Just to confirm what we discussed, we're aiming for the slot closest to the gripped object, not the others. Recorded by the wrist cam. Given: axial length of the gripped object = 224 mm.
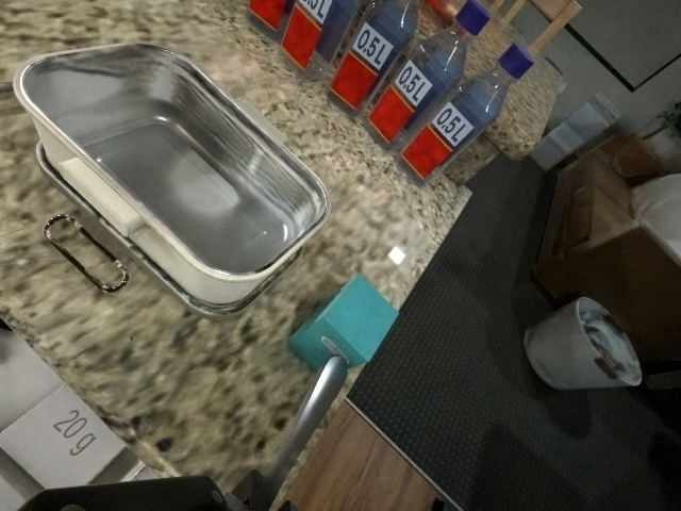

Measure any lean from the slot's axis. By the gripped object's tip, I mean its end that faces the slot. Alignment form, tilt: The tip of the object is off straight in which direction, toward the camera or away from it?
The tip is off straight by 13° away from the camera.
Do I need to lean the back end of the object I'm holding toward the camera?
No.
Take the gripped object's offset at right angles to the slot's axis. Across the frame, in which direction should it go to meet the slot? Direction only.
left
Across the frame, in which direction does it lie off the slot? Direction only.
right
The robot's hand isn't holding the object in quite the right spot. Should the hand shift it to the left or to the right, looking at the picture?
It should shift it to the left.
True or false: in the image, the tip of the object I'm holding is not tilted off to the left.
False
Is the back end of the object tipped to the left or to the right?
right
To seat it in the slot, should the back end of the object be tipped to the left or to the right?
left
